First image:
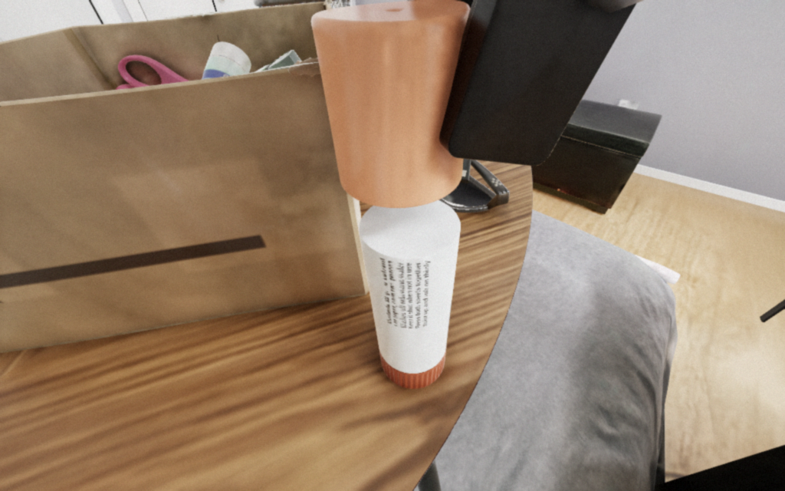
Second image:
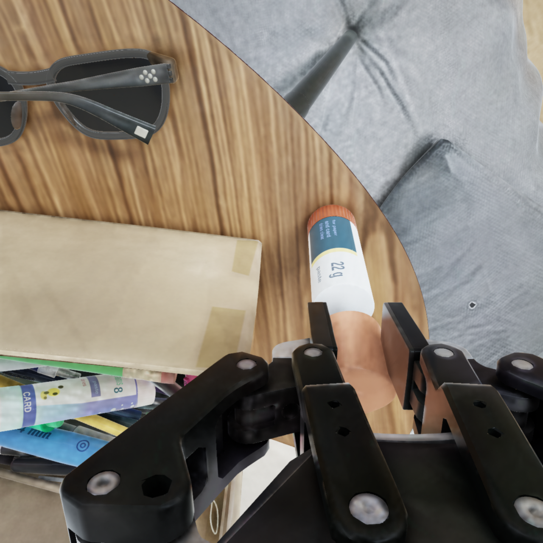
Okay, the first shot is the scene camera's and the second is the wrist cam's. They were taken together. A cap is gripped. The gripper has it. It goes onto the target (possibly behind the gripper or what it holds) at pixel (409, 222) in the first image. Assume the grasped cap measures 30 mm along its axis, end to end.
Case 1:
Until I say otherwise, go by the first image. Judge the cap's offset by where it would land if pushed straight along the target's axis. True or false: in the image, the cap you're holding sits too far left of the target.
True

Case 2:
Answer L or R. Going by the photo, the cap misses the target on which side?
L

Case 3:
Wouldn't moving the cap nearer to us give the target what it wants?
No
